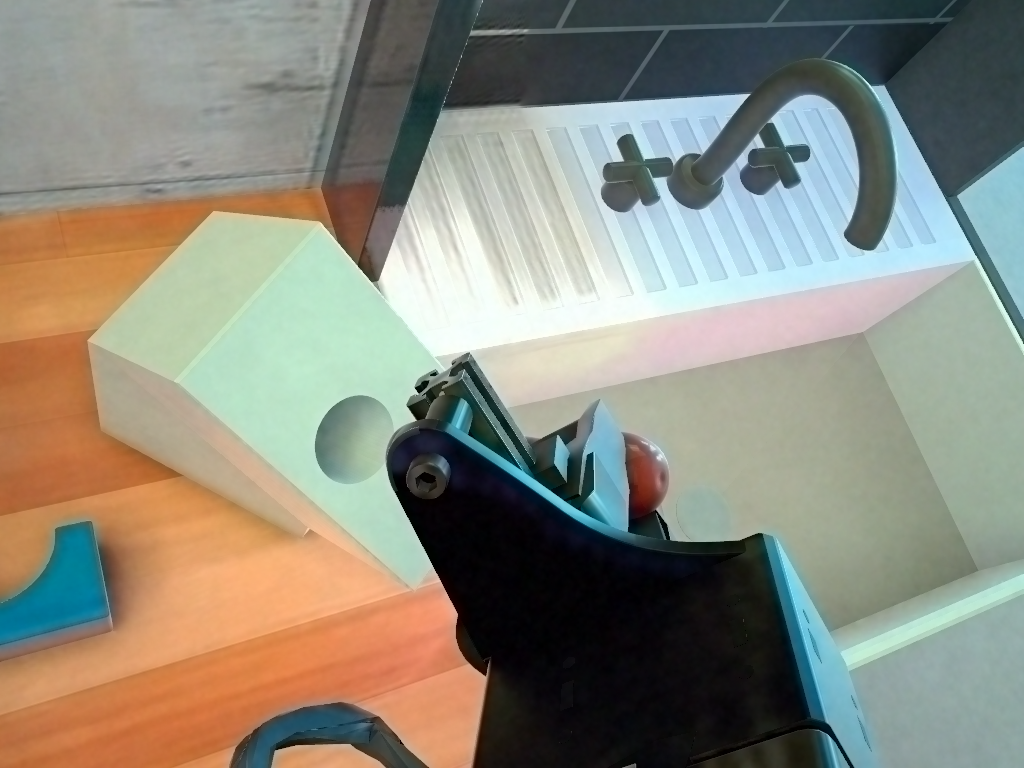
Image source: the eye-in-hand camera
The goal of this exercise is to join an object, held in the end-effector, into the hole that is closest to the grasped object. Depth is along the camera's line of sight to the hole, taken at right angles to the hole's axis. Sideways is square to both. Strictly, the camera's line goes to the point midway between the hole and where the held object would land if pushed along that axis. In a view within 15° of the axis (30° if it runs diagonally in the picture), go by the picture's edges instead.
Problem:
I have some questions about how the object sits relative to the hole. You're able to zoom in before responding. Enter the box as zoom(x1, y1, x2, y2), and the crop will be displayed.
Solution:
zoom(250, 350, 450, 550)
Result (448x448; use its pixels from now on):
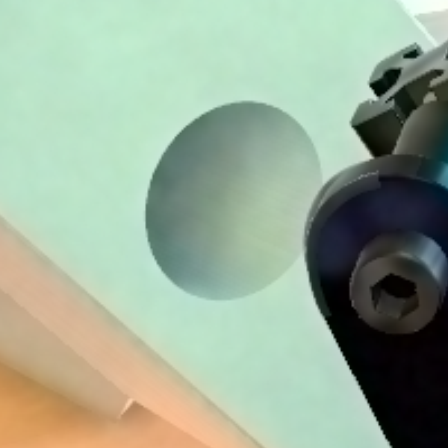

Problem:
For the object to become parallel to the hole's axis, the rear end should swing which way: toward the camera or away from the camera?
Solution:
toward

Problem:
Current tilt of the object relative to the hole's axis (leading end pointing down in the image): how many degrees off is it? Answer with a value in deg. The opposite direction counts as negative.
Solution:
12

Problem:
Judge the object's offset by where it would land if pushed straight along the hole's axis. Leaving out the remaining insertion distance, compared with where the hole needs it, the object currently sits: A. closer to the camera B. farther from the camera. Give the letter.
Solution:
B

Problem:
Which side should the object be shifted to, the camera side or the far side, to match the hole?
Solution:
The camera side, 6.4 mm.

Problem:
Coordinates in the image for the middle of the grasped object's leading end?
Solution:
[348, 237]

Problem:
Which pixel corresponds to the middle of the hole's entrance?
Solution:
[236, 201]

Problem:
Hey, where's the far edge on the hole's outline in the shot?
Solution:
[312, 233]

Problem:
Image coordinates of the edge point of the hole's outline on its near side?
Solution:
[155, 167]

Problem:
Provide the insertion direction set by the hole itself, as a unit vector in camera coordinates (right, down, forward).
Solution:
[-0.65, -0.18, 0.74]

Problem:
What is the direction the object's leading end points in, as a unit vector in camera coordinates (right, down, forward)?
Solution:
[-0.79, -0.02, 0.61]

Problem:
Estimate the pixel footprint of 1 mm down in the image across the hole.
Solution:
8.7

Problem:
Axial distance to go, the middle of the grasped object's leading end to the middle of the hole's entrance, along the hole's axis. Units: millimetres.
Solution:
13.7 mm

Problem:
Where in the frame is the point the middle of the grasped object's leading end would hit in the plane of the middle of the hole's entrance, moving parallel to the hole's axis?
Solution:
[282, 209]
